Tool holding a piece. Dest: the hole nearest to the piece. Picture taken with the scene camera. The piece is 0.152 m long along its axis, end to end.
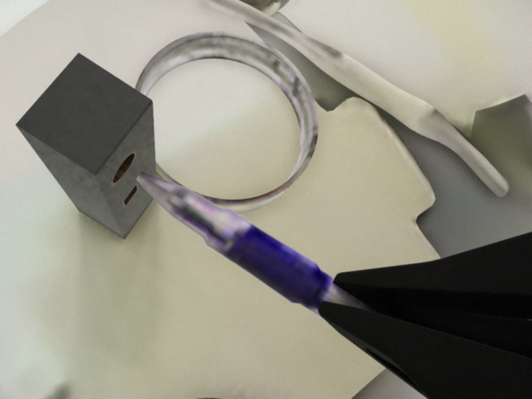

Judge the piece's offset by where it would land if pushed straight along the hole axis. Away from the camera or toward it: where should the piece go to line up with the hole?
Away from it
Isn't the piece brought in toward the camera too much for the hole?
Yes
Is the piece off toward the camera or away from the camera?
toward the camera
